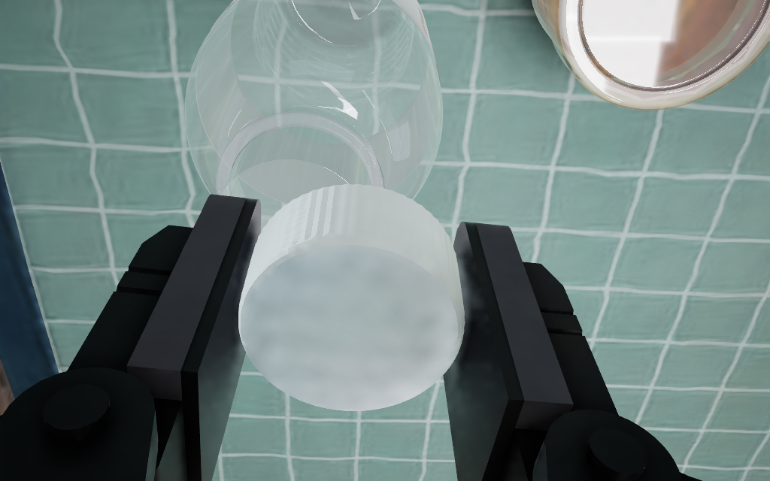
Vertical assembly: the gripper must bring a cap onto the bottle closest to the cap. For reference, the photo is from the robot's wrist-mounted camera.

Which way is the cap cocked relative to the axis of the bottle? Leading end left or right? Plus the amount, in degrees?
0.5° right

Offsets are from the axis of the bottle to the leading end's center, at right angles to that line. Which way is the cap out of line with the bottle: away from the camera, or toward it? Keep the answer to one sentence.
It is out of line toward the camera.

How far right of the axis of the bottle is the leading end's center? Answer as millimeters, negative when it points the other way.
10.6

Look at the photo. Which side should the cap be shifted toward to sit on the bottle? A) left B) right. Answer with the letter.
A
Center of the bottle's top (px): (292, 229)
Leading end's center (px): (355, 274)
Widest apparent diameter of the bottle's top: 157 px
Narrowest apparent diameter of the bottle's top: 132 px
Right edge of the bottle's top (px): (370, 240)
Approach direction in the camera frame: [-0.01, -0.53, 0.85]
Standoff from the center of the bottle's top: 14.3 mm
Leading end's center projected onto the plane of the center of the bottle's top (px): (357, 225)
